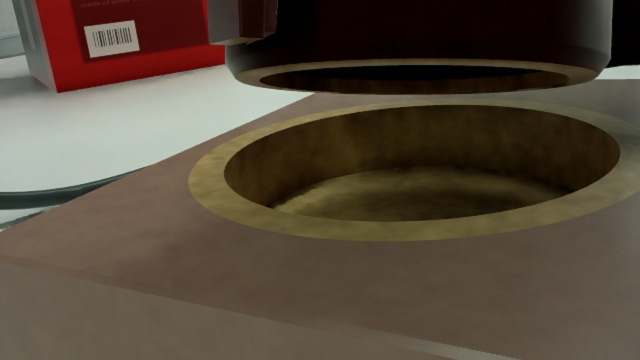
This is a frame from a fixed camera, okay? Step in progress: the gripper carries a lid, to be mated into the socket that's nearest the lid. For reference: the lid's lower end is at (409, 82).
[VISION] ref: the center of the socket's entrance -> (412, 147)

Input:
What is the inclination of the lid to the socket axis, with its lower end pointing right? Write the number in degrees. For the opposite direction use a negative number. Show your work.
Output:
Lower end at (409, 82)
10 mm back along its center line: (410, 36)
If it were straight, that would be at (407, 36)
The difference has a component of 3.2 px right
At about 4.68 px/mm, that's 3.2 / 4.68 = 0.7 mm
Its top leans asin(0.7 / 10) = 4° that way, so its lower end points left
Answer: -4
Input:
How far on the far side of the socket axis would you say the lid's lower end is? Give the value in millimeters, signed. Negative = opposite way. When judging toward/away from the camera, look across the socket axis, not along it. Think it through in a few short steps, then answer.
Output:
Lower end at (409, 82), socket at (412, 147)
Gap along the axis ≈ 14.9 mm
Pushed straight in, it lands at (413, 148)
Its miss has a component of 0.3 px towards the camera
Scale that way ≈ 1.24 px/mm
Offset = 0.3 / 1.24 = 0.2 mm
Answer: -0.2
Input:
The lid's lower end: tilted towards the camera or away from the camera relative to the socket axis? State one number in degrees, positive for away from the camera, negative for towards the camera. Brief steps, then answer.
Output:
Lower end at (409, 82)
10 mm back along its center line: (410, 36)
If it were straight, that would be at (407, 36)
The difference has a component of 1.5 px away from the camera
At about 0.55 px/mm, that's 1.5 / 0.55 = 2.7 mm
Its top leans asin(2.7 / 10) = 16° that way, so its lower end points towards the camera
Answer: -16
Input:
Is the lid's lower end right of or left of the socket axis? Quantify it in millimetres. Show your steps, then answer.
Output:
Lower end at (409, 82), socket at (412, 147)
Gap along the axis ≈ 14.9 mm
Pushed straight in, it lands at (413, 148)
Its miss has a component of 0.8 px right
Scale that way ≈ 4.46 px/mm
Offset = 0.8 / 4.46 = 0.2 mm
Answer: right, 0.2 mm
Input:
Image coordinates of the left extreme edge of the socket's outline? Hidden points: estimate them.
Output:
(230, 158)
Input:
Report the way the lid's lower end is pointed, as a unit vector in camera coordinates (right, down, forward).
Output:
[-0.01, 1.00, 0.06]
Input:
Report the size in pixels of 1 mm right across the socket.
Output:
4.5
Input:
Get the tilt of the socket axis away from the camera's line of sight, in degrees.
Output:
74°
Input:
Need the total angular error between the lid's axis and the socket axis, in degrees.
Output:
16°
